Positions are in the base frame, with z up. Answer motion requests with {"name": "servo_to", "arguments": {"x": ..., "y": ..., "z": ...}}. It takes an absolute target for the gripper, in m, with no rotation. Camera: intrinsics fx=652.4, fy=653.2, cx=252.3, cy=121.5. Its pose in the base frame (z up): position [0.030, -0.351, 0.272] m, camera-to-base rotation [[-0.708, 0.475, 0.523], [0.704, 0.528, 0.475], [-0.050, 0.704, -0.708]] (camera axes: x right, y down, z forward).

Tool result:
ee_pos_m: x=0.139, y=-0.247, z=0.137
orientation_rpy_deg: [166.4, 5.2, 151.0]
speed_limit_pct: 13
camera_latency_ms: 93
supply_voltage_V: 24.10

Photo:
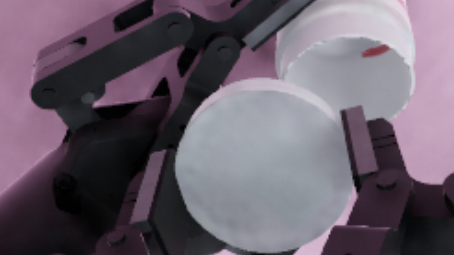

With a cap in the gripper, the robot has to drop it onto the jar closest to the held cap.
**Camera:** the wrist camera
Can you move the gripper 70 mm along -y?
{"name": "servo_to", "arguments": {"x": 0.139, "y": -0.317, "z": 0.137}}

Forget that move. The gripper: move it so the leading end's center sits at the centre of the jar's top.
{"name": "servo_to", "arguments": {"x": 0.115, "y": -0.234, "z": 0.110}}

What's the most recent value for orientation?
[166.4, 5.2, 151.0]
